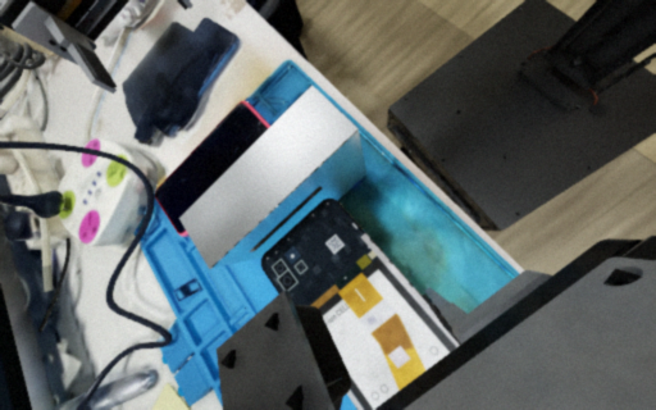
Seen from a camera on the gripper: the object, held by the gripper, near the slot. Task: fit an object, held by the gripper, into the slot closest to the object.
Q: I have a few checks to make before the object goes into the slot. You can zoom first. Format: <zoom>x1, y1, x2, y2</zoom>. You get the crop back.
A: <zoom>150, 40, 520, 410</zoom>
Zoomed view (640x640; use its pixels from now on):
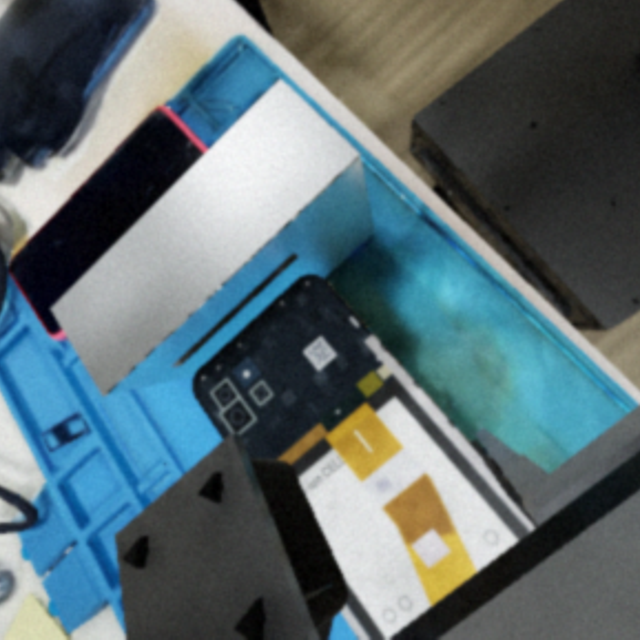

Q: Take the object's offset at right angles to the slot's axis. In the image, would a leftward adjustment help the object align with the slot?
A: Yes

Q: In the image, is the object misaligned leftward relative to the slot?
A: No

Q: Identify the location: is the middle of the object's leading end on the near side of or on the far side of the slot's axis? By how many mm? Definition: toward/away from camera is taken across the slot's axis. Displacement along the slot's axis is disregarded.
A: Can't tell exactly from this view: somewhere between 11.0 mm to the near side and 2.0 mm to the far side. I'd look again from closer, or from another side.
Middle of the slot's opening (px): [234, 311]
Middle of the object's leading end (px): [249, 325]
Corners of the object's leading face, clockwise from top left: [190, 376], [304, 271], [308, 274], [199, 374]
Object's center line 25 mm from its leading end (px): [286, 371]
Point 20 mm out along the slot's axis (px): [261, 346]
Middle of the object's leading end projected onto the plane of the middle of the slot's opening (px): [235, 306]
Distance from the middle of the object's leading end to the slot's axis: 5.2 mm
